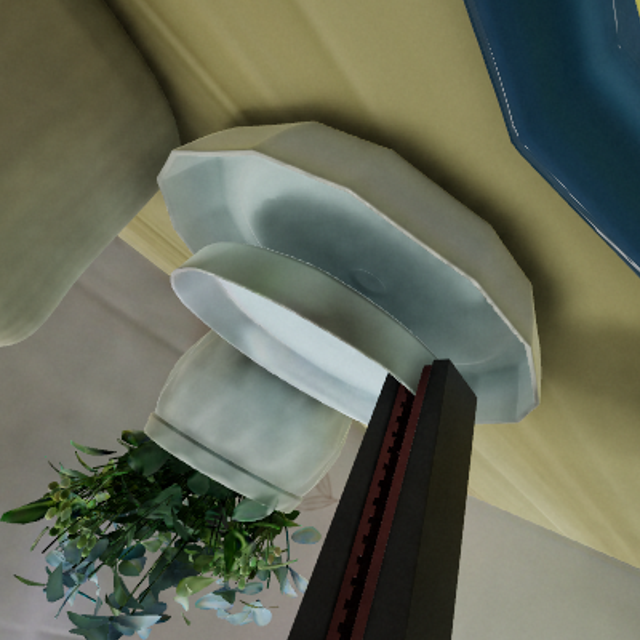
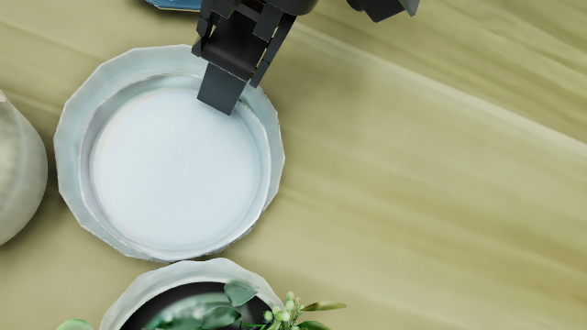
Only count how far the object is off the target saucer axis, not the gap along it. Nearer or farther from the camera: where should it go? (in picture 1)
nearer
